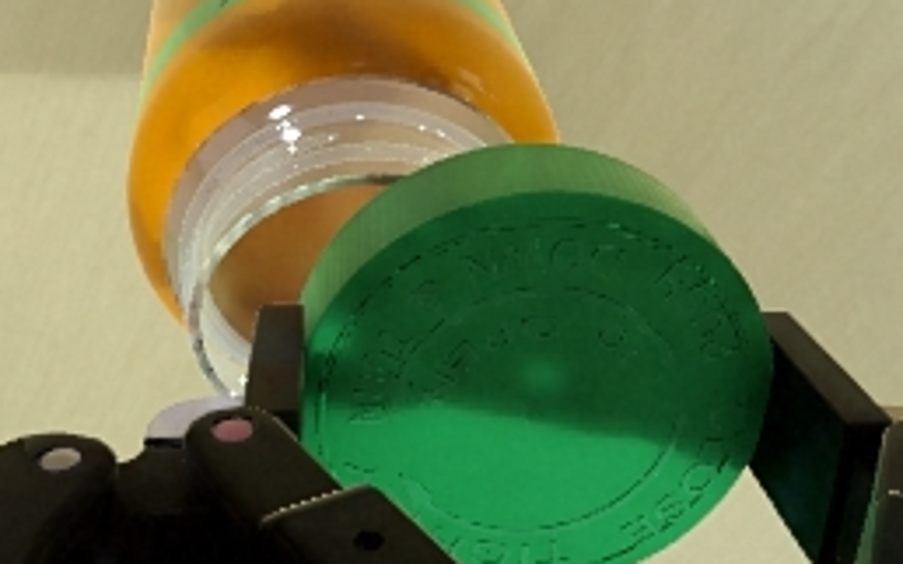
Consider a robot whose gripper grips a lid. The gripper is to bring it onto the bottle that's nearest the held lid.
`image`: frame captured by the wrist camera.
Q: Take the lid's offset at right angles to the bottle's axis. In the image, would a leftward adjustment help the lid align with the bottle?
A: Yes
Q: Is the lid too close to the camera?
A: Yes.
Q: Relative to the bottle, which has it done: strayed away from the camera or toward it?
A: toward
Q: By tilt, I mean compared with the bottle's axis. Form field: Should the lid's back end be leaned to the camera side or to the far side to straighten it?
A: The back end should be leaned 11° to the far side.
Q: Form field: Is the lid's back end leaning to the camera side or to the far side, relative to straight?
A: The back end leans 11° to the camera side.
